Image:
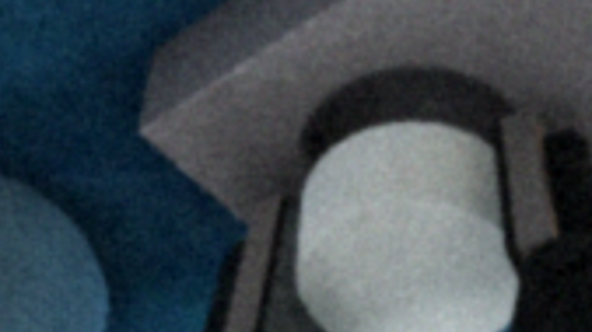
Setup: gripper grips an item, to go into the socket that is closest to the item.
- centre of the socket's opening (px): x=411, y=158
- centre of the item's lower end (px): x=412, y=210
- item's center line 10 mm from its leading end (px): x=413, y=252
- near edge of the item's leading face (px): x=403, y=121
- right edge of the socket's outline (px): x=525, y=148
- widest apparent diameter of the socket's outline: 227 px
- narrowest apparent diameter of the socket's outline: 174 px
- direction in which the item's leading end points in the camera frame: [-0.03, -0.66, 0.75]
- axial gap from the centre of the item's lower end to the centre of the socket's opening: 10.6 mm
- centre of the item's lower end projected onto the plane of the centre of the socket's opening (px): x=408, y=168
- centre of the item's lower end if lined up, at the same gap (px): x=416, y=200
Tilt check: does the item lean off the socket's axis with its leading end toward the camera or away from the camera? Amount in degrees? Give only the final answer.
away, 2°
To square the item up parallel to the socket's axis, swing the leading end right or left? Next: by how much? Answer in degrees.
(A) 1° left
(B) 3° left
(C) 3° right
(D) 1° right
B
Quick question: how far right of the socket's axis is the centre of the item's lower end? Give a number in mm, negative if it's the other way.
-0.8
